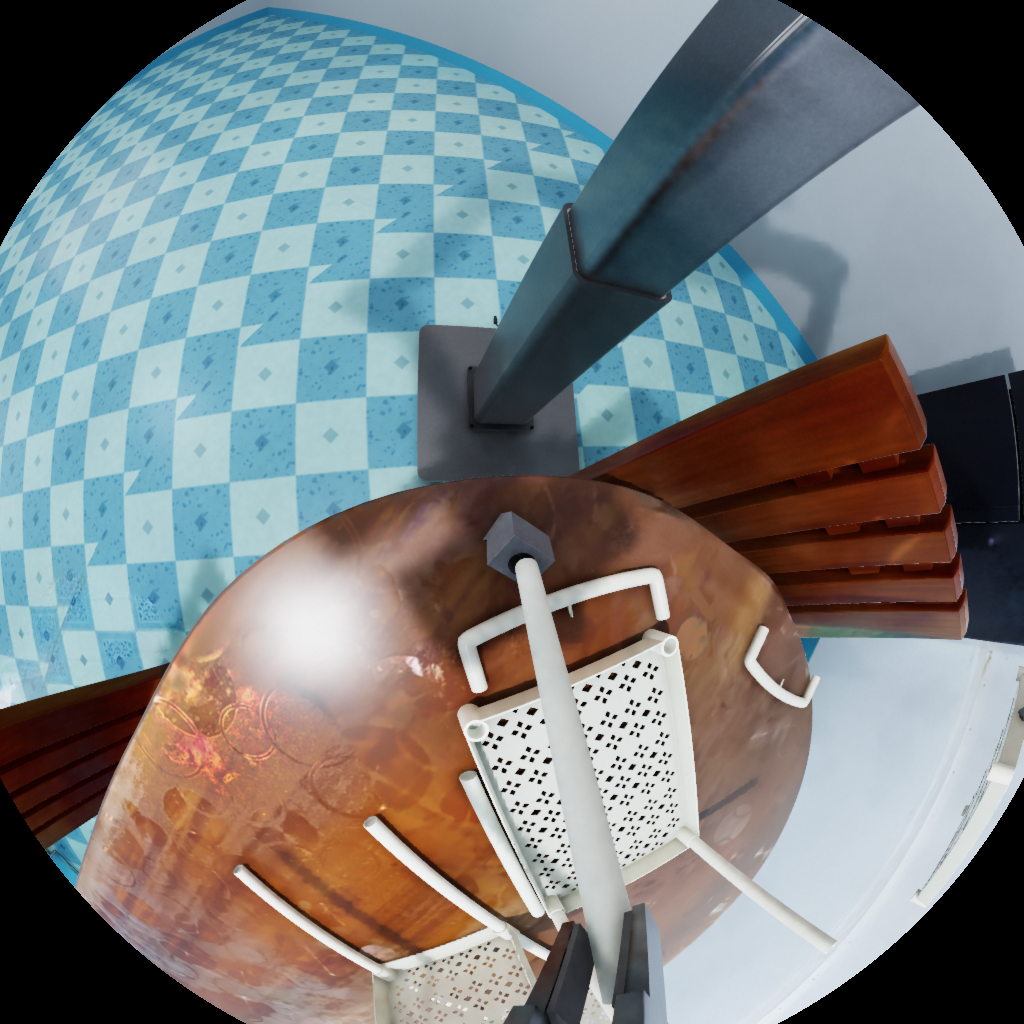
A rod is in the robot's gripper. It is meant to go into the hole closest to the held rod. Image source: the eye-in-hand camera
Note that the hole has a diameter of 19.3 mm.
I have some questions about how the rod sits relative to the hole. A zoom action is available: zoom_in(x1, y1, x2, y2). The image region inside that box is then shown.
zoom_in(480, 510, 580, 610)
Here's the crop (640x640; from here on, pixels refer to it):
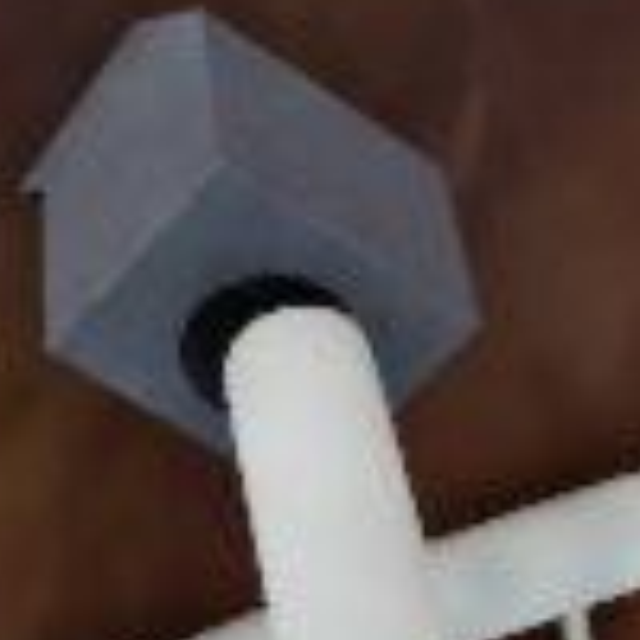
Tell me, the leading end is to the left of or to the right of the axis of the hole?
right
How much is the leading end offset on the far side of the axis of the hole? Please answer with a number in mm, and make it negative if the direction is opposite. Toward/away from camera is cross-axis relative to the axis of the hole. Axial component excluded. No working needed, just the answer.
0
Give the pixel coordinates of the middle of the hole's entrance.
(269, 347)
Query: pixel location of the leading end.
(297, 366)
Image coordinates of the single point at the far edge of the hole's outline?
(279, 418)
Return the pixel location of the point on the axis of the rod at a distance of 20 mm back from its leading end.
(325, 482)
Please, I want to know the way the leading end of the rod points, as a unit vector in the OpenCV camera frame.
[-0.10, -0.46, 0.88]
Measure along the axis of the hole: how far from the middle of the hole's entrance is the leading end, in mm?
4 mm
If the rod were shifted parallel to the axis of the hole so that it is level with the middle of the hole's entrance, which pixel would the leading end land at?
(294, 342)
